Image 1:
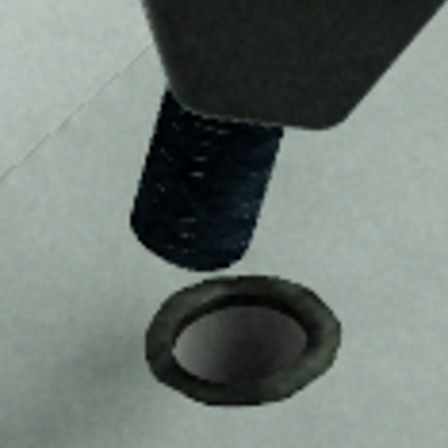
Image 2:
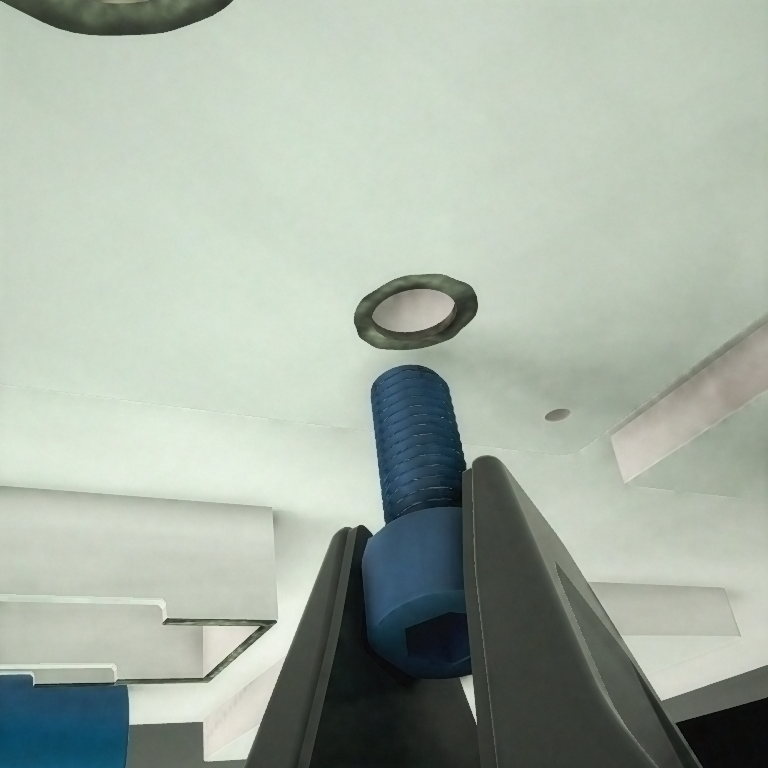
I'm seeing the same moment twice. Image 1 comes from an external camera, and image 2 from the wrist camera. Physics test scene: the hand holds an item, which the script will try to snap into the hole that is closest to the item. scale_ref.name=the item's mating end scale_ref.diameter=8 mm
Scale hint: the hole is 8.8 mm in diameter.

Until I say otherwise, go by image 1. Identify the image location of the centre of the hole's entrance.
(239, 338)

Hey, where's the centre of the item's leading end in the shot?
(189, 233)

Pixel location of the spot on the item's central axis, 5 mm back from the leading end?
(205, 176)

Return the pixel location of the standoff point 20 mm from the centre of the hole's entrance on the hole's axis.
(211, 101)

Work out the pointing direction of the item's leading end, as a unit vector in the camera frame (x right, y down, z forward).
[-0.19, 0.74, 0.65]

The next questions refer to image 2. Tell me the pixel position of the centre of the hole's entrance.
(414, 315)

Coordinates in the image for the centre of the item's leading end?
(409, 393)

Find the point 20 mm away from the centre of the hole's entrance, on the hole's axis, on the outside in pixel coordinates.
(445, 491)

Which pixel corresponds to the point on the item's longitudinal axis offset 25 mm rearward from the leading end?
(444, 602)

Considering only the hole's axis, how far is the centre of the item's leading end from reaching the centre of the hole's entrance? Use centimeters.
0.76 cm

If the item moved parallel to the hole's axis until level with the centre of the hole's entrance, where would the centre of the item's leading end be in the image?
(399, 333)

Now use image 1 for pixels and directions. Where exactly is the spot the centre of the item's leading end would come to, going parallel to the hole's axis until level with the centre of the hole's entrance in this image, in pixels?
(200, 321)

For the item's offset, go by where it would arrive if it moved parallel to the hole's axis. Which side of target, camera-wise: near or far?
Far.

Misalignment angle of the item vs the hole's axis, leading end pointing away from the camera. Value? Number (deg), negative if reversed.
3

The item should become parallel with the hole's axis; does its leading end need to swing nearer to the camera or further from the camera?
nearer

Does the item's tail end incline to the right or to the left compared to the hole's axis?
right

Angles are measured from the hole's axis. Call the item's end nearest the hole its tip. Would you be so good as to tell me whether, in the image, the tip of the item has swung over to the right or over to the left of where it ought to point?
It has swung 17° over to the left.
